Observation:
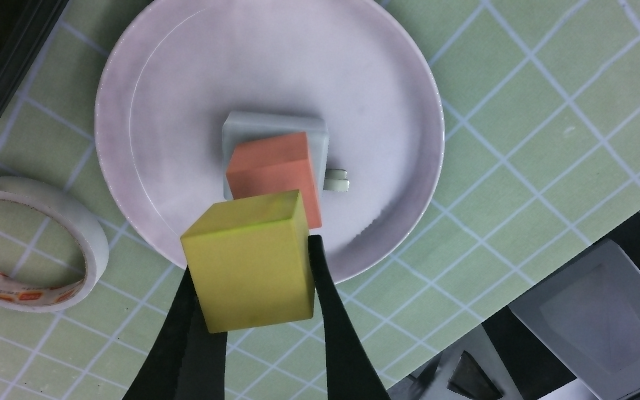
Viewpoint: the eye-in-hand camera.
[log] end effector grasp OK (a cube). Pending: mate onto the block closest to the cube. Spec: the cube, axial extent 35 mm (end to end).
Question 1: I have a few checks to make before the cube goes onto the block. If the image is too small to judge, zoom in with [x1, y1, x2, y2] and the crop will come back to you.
[90, 100, 350, 360]
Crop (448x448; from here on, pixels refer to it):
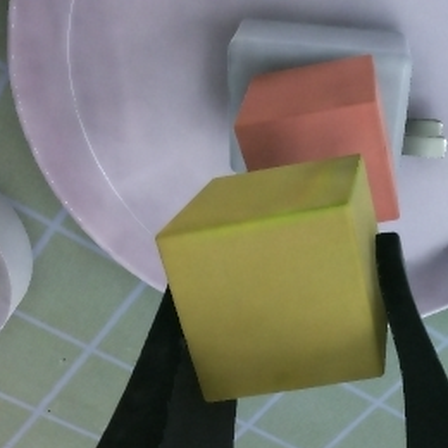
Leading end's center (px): [303, 235]
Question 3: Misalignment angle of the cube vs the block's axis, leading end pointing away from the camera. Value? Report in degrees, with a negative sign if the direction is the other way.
12
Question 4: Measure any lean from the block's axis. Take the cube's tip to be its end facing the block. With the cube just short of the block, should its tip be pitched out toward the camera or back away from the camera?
Out toward the camera
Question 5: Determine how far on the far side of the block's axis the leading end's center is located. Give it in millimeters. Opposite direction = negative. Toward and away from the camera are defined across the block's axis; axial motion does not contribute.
3.9
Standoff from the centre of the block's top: 21.6 mm
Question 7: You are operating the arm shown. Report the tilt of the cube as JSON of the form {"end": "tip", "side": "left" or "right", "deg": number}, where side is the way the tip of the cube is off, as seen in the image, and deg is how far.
{"end": "tip", "side": "right", "deg": 6}
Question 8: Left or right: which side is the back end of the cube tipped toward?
Left
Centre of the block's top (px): [320, 175]
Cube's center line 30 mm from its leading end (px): [278, 296]
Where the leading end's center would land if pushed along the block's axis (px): [309, 187]
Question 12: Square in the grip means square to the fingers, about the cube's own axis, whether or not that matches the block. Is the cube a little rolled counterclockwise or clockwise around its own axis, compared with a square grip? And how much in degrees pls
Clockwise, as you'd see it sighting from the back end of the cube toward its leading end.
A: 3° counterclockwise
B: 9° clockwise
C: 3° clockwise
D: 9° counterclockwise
A
